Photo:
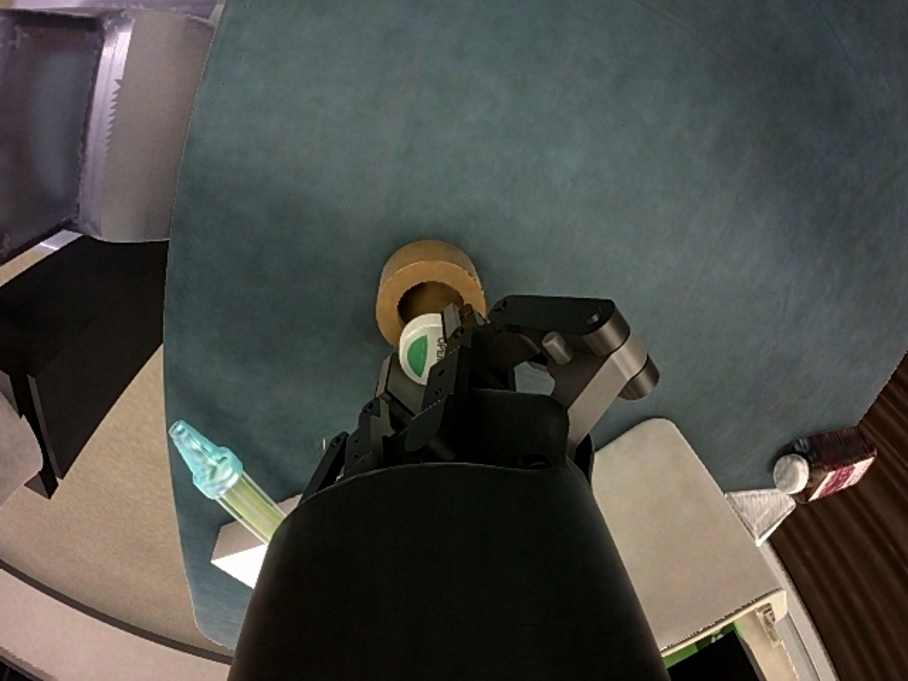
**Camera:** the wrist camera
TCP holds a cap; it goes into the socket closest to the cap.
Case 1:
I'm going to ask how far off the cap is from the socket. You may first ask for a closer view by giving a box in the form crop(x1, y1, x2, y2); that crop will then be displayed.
crop(310, 230, 510, 430)
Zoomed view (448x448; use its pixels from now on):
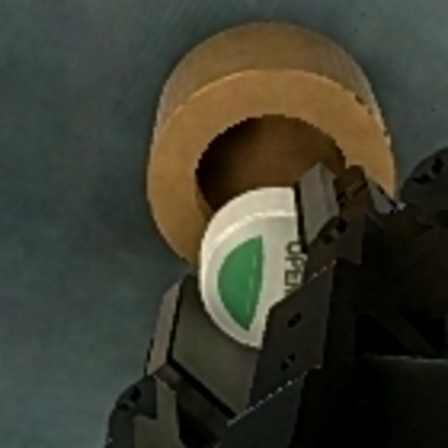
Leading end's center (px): (275,256)
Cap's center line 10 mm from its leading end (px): (276,276)
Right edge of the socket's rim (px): (350,180)
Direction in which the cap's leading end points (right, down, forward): [-0.07, -0.39, 0.92]
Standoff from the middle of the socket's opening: 4.2 mm
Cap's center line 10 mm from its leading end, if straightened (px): (277,282)
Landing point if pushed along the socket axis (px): (274,246)
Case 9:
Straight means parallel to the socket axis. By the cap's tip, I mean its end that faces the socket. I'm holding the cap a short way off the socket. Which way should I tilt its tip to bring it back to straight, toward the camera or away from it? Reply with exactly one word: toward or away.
toward
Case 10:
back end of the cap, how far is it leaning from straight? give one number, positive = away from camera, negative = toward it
-8°
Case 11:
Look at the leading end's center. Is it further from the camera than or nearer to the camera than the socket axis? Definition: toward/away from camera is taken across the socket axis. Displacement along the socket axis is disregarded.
Further
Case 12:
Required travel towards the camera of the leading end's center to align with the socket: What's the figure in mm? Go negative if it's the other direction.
+14.3
